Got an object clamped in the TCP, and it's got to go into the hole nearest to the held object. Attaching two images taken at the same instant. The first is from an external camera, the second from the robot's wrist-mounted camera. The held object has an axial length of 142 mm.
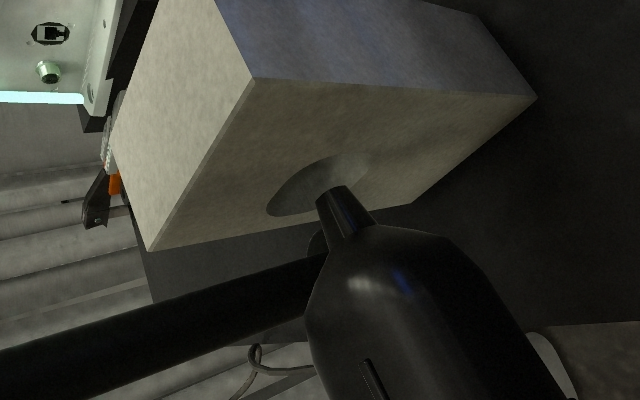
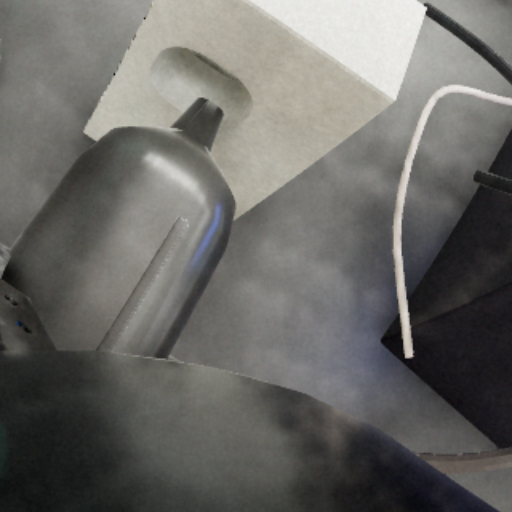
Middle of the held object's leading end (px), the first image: (330, 195)
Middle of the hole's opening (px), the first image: (320, 186)
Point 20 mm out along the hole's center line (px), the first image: (350, 246)
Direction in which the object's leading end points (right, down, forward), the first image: [-0.44, -0.84, 0.32]
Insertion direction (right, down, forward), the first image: [-0.43, -0.84, 0.34]
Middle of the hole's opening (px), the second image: (199, 90)
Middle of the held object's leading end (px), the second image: (208, 109)
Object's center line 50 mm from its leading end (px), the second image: (120, 251)
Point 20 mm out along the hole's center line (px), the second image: (168, 140)
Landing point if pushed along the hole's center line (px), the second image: (216, 95)
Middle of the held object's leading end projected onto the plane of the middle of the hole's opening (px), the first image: (321, 177)

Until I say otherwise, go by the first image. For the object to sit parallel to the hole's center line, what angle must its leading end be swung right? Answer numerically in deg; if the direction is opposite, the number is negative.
1

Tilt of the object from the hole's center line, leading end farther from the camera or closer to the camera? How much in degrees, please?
Closer, 1 degree

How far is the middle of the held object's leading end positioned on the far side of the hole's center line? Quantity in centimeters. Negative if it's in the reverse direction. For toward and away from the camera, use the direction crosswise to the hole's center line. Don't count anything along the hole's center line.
-0.54

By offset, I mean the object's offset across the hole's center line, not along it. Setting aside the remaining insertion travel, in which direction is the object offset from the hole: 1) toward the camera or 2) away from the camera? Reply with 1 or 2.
1
